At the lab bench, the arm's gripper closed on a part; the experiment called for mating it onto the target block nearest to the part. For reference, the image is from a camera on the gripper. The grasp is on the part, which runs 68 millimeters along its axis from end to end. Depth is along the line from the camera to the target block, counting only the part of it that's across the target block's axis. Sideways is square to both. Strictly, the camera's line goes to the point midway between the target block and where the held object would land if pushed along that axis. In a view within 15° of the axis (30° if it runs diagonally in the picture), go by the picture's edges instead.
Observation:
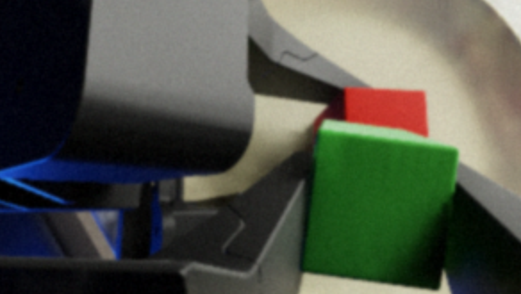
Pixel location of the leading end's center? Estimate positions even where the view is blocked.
(358, 166)
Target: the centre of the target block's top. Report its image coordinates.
(388, 131)
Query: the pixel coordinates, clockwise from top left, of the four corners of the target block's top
(343, 86), (427, 89), (432, 176), (345, 175)
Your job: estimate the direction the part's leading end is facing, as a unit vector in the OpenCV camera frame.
[0.02, -0.02, 1.00]
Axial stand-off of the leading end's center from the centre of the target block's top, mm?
6.1 mm
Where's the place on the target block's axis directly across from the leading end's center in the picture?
(393, 127)
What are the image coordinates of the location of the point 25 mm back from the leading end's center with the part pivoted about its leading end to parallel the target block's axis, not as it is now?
(382, 156)
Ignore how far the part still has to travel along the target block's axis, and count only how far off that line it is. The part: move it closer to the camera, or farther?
Farther
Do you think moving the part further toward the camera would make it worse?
Yes
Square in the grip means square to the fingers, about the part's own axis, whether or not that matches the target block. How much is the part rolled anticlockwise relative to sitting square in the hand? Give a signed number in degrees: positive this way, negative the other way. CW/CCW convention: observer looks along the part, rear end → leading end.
-6
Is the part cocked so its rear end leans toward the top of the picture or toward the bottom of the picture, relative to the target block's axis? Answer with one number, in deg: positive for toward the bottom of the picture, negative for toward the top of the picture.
+7
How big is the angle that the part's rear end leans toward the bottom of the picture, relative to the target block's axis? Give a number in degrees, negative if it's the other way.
+7
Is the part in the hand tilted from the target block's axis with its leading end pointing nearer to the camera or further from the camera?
further
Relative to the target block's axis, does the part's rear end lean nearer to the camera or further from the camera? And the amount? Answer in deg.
17 degrees nearer
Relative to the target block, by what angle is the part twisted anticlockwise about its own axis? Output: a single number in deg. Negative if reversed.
-7
